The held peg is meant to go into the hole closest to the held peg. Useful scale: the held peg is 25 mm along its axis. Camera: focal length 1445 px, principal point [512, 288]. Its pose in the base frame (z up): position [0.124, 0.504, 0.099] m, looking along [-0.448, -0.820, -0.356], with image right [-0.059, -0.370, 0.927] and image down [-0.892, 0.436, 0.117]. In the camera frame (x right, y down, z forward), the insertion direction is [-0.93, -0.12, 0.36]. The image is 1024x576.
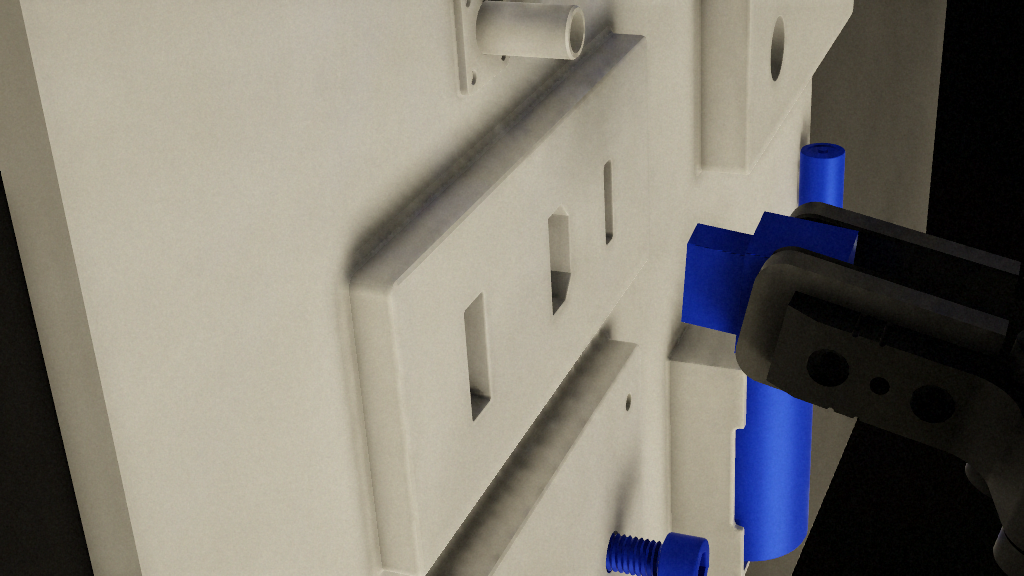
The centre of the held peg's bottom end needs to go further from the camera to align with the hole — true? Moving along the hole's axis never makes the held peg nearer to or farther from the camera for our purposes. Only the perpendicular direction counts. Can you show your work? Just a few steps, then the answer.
Leading end at [691, 269], hole at [561, 256]
Gap along the axis ≈ 24.9 mm
Pushed straight in, it lands at [551, 253]
Its miss has a component of 9.5 px nearer to the camera
Scale that way ≈ 1.89 px/mm
Offset = 9.5 / 1.89 = 5.0 mm
=> yes

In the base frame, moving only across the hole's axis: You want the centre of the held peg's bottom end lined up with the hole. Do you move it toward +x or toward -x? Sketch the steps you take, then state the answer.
Move toward the bottom of the picture ≈ 0.3 mm, along [-0.89, 0.45, 0.00]
Move further from the camera ≈ 5.0 mm, along [-0.45, -0.89, 0.00]
x: 0.3 × -0.89 + 5.0 × -0.45 = -2.5 mm
=> -x

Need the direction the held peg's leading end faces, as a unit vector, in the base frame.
[0.12, 0.00, -0.99]

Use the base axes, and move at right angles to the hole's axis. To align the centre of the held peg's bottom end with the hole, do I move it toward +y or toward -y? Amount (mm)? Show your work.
Move toward the bottom of the picture ≈ 0.3 mm, along [-0.89, 0.45, 0.00]
Move further from the camera ≈ 5.0 mm, along [-0.45, -0.89, 0.00]
y: 0.3 × 0.45 + 5.0 × -0.89 = -4.3 mm
=> -y, 4.3 mm

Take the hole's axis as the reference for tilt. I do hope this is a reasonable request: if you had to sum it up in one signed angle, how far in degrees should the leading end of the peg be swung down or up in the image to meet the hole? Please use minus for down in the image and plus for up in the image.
-6°

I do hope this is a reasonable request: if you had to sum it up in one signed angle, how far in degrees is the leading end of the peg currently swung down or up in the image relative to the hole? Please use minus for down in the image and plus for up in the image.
+6°

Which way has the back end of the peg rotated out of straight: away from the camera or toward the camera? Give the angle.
Away from the camera, 3°

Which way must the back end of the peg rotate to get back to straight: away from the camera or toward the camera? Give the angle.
Toward the camera, 3°

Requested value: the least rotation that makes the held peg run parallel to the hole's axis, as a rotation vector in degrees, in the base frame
[0, 7, 0]
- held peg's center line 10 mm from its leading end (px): [749, 282]
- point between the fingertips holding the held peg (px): [809, 296]
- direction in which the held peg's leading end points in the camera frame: [-0.93, -0.22, 0.30]
